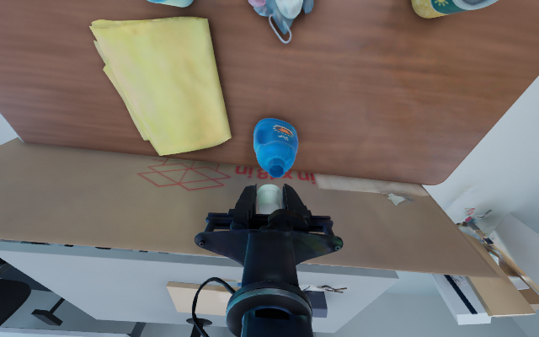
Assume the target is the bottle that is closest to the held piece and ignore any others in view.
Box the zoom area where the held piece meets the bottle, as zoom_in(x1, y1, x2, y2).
zoom_in(220, 140, 320, 240)
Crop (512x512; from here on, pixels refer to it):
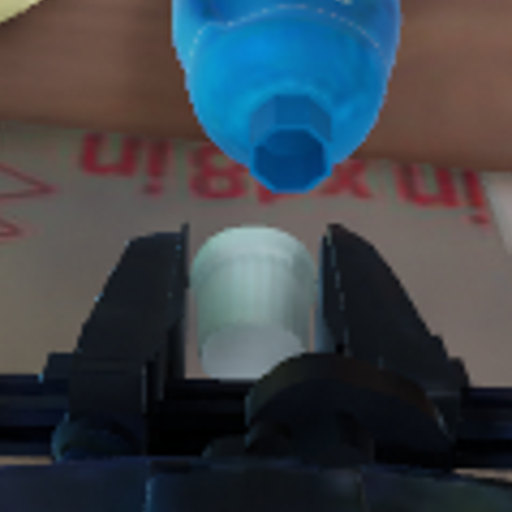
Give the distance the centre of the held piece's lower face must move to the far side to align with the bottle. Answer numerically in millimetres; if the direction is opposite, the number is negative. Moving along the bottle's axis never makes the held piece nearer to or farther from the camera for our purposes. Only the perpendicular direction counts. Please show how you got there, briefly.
Leading end at (253, 270), bottle at (290, 159)
Gap along the axis ≈ 28.1 mm
Pushed straight on, it lands at (256, 188)
Its miss has a component of 28.5 px to the far side
Scale that way ≈ 3.44 px/mm
Offset = 28.5 / 3.44 = 8.3 mm
Answer: -8.3
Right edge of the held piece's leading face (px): (315, 270)
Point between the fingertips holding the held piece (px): (254, 282)
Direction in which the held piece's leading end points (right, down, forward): [0.01, -0.58, 0.81]
